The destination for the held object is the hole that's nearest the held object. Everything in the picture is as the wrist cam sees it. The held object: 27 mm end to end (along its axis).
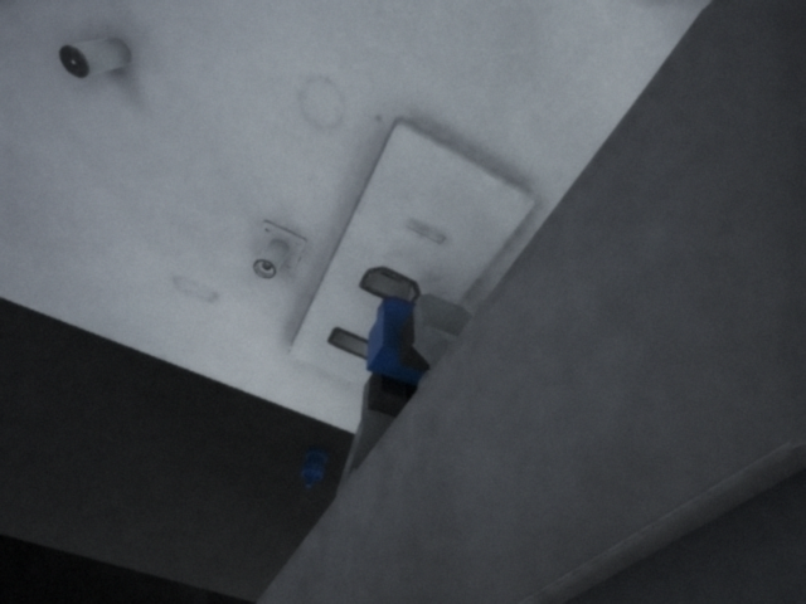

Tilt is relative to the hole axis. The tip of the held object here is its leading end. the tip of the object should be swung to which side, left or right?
right

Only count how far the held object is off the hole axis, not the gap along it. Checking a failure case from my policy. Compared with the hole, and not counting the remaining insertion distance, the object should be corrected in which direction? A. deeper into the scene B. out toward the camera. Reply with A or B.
A

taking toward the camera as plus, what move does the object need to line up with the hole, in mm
-4 mm

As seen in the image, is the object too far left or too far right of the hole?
Too far right

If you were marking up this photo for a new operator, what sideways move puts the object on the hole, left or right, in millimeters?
Left, 6 mm
